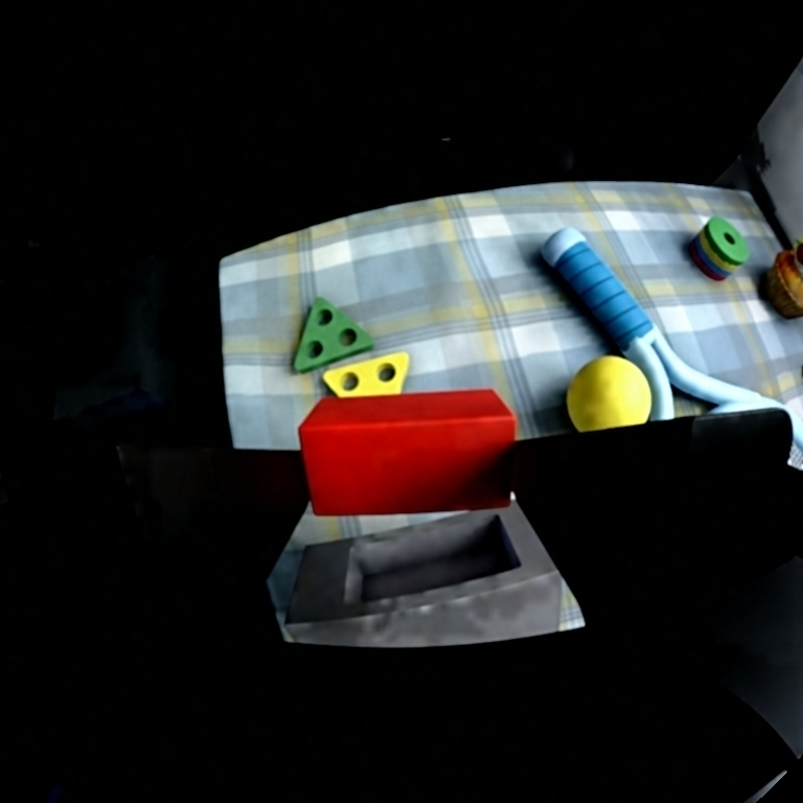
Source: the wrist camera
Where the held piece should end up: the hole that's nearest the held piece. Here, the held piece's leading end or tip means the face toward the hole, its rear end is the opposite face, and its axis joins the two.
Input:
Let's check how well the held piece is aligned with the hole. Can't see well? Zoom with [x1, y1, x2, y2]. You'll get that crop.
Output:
[300, 340, 630, 670]
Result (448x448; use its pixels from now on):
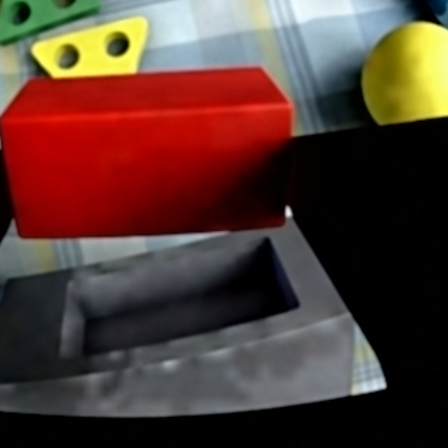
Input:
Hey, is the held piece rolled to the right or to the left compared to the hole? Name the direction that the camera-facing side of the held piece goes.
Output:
Left
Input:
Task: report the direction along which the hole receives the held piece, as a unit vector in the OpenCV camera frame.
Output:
[0.24, 0.92, 0.30]
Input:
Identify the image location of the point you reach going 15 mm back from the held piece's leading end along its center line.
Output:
x=147, y=148
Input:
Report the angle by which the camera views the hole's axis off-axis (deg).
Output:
48
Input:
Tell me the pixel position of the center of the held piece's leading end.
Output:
x=151, y=205
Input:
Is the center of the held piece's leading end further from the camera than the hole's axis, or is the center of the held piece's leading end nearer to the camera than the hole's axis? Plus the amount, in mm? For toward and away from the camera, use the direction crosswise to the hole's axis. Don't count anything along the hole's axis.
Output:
4.2 mm nearer
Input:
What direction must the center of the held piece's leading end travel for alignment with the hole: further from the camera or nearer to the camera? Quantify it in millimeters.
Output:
4.2 mm further
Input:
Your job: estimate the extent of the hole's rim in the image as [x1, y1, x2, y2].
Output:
[58, 235, 301, 359]
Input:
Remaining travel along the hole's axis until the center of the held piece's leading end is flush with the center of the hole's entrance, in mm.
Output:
34.1 mm
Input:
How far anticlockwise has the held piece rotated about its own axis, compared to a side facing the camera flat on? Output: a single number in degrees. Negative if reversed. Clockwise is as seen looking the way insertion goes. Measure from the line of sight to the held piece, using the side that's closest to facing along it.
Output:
-1
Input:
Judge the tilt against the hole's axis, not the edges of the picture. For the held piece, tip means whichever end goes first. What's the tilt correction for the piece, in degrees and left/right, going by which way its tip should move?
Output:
10° right
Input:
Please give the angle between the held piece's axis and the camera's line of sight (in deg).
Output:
59
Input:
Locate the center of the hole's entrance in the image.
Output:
x=173, y=296
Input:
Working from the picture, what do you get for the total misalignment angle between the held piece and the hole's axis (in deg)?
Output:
10
